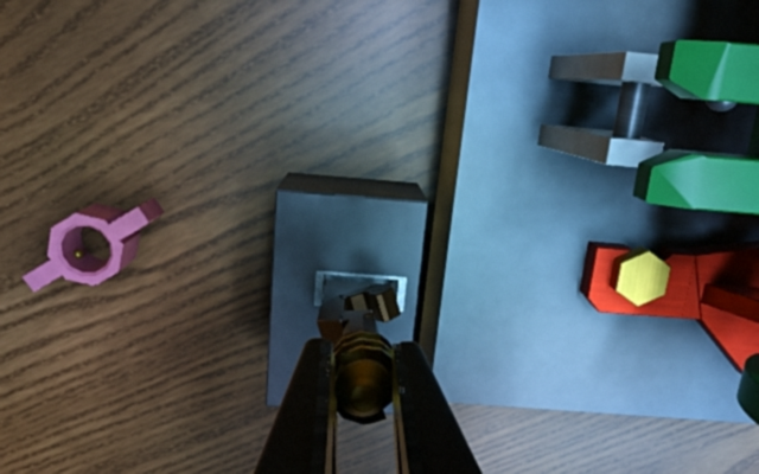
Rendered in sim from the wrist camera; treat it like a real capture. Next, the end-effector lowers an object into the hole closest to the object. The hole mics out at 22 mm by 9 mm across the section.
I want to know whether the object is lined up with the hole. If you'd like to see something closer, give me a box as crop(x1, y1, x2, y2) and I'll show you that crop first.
crop(200, 204, 470, 474)
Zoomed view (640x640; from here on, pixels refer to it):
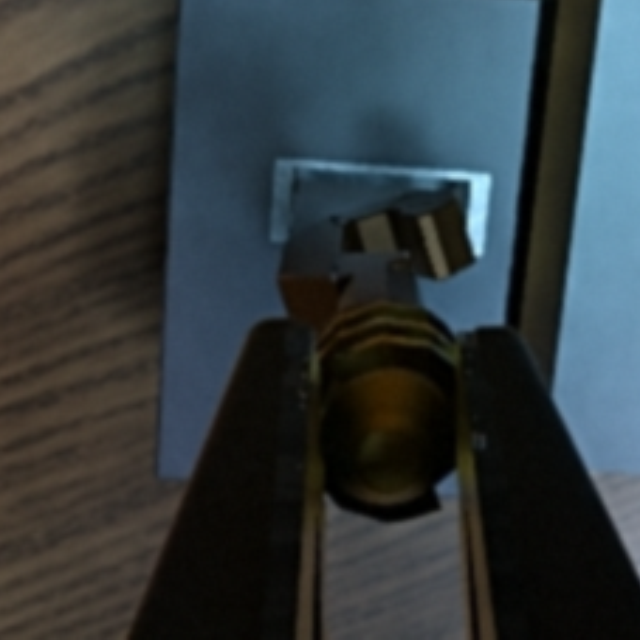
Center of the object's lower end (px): [379, 234]
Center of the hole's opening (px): [379, 208]
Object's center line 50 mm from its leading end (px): [383, 356]
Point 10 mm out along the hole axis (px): [380, 236]
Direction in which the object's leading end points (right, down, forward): [-0.04, -0.11, 0.99]
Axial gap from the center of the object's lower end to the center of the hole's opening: 1.4 mm
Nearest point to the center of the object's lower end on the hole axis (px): [380, 211]
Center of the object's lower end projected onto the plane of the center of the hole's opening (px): [379, 230]
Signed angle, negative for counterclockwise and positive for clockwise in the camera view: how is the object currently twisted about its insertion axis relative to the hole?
-22°
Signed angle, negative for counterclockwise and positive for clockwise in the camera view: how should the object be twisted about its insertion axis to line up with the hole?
22°
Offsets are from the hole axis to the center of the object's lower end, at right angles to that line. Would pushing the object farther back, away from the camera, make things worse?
Yes
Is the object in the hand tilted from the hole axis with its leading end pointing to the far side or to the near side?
Far side
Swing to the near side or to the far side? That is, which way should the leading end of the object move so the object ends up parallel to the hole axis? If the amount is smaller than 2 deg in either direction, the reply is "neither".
Near side
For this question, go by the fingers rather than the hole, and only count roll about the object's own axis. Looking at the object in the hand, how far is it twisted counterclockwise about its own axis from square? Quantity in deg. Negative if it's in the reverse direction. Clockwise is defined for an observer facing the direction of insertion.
15
